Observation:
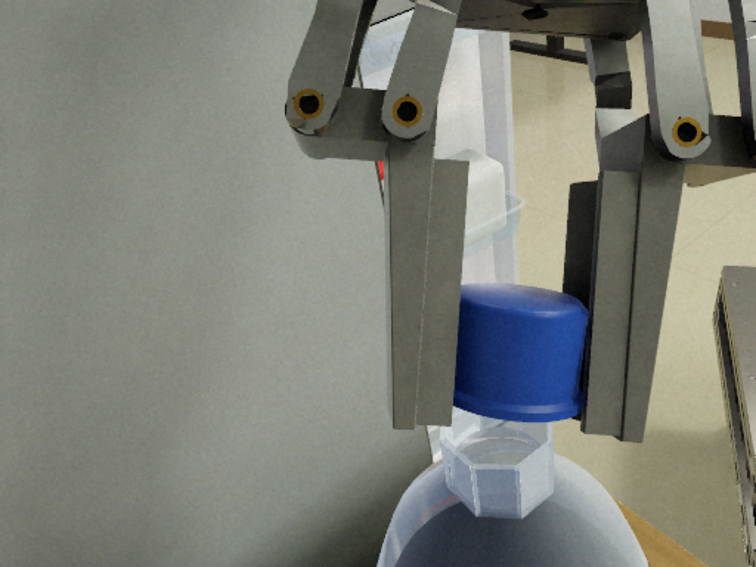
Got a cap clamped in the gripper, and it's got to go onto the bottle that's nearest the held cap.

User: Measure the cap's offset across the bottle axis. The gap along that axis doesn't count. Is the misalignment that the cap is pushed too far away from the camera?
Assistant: Yes

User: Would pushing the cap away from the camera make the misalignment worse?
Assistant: Yes

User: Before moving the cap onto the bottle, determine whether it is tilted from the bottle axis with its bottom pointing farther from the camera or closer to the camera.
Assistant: closer

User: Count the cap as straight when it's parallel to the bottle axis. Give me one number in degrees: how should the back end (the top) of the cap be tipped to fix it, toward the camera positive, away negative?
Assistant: +29°

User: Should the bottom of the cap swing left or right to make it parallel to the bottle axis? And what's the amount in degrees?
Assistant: right, 10°

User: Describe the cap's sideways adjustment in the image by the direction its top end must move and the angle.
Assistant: Left, 10°
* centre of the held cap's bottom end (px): [505, 392]
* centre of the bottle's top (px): [495, 422]
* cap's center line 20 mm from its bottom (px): [515, 307]
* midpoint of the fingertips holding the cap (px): [506, 414]
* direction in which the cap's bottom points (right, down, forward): [-0.07, 0.98, 0.18]
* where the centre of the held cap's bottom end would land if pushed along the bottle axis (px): [507, 418]
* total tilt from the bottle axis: 30°
